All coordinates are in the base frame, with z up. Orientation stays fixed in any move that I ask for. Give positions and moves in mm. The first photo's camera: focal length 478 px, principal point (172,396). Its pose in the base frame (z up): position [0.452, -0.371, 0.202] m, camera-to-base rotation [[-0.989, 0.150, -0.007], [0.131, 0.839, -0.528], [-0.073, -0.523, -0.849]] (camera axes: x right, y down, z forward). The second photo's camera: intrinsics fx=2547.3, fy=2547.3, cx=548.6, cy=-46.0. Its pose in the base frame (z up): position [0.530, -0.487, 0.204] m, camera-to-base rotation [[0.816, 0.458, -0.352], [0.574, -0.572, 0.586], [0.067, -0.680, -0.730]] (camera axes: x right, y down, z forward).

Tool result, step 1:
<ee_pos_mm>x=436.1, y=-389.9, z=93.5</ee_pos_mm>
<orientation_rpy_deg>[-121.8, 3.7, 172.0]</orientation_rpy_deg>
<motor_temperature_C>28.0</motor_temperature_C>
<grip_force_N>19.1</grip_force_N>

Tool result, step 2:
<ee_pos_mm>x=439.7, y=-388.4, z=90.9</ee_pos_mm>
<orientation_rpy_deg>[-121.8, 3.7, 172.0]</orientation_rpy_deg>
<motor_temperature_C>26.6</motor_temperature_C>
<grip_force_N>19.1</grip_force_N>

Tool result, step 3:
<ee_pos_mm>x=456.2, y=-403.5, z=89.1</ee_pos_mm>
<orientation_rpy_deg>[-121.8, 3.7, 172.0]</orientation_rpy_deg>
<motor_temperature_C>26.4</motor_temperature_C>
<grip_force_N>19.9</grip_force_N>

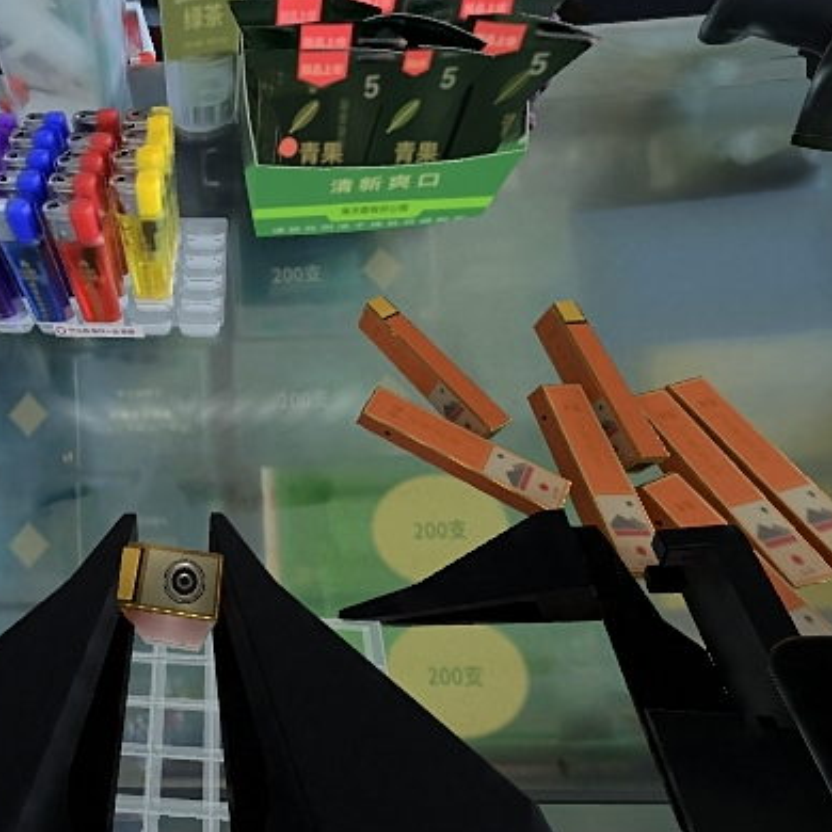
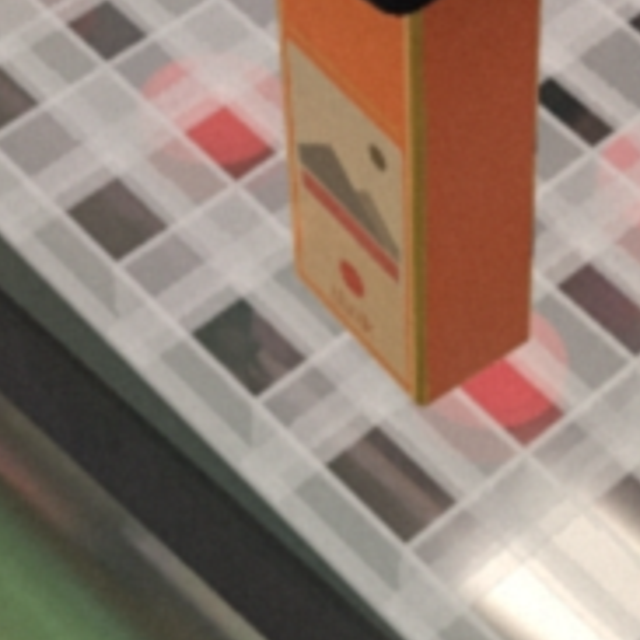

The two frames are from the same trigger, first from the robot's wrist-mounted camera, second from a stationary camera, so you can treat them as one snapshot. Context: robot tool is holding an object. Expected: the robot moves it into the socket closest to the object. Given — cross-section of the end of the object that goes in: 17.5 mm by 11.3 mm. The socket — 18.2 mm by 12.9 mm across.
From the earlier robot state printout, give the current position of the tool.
x=456.2, y=-403.5, z=89.1
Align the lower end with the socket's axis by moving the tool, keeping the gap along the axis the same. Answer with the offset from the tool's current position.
x=-2.0, y=0.5, z=0.0
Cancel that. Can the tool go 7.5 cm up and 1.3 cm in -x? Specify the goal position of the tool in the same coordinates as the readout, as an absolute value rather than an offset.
x=443.2, y=-403.5, z=164.1
